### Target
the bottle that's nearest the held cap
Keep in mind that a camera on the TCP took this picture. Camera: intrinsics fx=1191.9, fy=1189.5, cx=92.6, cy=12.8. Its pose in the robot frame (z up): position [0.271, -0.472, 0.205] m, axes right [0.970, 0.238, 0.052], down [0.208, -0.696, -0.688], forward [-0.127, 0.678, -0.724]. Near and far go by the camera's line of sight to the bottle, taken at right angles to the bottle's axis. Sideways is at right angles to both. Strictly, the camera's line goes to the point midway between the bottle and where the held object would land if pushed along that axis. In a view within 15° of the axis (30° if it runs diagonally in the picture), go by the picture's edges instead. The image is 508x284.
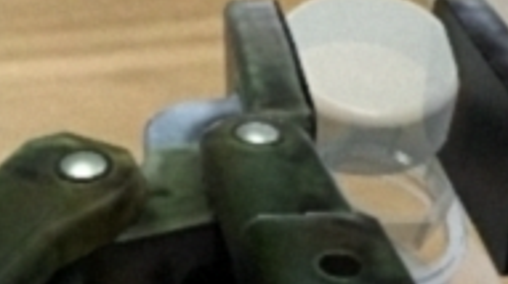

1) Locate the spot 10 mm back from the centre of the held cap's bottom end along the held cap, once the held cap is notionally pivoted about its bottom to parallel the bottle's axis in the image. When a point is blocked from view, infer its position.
(373, 58)

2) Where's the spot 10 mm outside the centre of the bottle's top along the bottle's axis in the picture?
(407, 129)

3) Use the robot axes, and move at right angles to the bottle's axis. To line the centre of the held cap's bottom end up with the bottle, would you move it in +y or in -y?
+y

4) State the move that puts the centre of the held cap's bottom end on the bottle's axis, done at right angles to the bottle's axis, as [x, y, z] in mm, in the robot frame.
[8.5, 4.0, 0.0]

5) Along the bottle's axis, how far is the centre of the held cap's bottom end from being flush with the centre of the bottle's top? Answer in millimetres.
17.3 mm

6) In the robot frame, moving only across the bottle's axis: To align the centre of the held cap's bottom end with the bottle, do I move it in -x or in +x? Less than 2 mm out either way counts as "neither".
+x

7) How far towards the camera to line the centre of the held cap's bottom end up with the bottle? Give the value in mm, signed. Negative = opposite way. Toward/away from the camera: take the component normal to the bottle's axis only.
-5.5

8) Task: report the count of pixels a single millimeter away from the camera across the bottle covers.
5.1

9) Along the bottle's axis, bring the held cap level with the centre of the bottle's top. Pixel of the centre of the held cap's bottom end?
(332, 178)

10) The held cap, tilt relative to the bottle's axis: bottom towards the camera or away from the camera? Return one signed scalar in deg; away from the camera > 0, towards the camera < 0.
-1

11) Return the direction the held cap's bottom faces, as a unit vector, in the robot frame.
[0.10, -0.04, -0.99]

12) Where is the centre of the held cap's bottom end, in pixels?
(357, 105)

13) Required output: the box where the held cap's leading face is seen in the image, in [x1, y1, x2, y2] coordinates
[265, 42, 451, 176]

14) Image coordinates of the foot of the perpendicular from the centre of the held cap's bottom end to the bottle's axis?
(420, 97)

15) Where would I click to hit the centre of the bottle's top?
(391, 170)

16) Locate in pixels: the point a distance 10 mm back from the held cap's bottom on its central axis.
(366, 54)

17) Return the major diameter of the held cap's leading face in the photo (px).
187 px

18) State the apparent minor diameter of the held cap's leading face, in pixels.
132 px
